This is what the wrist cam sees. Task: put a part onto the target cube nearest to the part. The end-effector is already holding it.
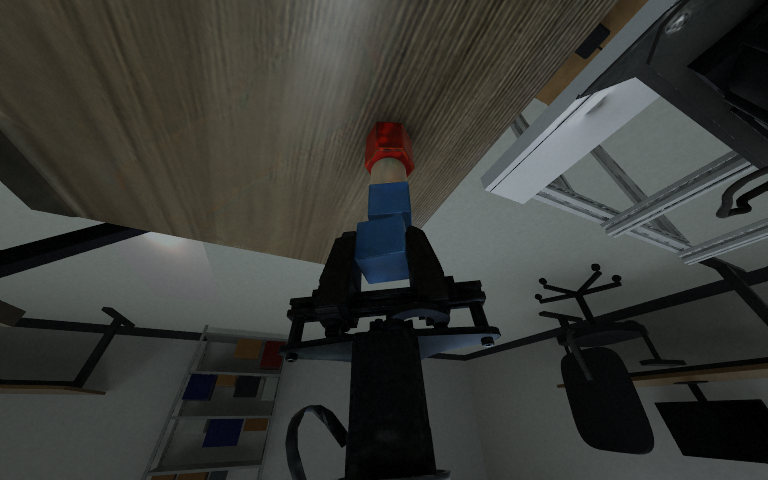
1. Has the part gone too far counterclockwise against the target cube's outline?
Yes
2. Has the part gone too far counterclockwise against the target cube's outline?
Yes
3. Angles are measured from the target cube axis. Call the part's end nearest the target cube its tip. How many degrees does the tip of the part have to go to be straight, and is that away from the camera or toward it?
4°, toward the camera
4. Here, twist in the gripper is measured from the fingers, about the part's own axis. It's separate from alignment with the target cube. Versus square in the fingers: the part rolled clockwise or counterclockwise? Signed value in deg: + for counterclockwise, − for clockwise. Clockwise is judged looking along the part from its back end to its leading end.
7
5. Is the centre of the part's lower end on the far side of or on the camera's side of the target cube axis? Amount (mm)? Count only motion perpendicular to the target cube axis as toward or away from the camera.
far side, 1 mm
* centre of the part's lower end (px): (384, 233)
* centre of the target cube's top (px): (390, 228)
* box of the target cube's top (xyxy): [366, 211, 412, 241]
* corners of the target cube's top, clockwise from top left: (366, 215), (411, 211), (412, 239), (373, 241)
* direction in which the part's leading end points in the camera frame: [-0.01, -0.77, 0.64]
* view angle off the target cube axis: 51°
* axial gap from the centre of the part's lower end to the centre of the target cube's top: 4 mm
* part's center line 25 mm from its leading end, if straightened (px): (384, 265)
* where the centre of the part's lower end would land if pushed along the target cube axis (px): (384, 229)
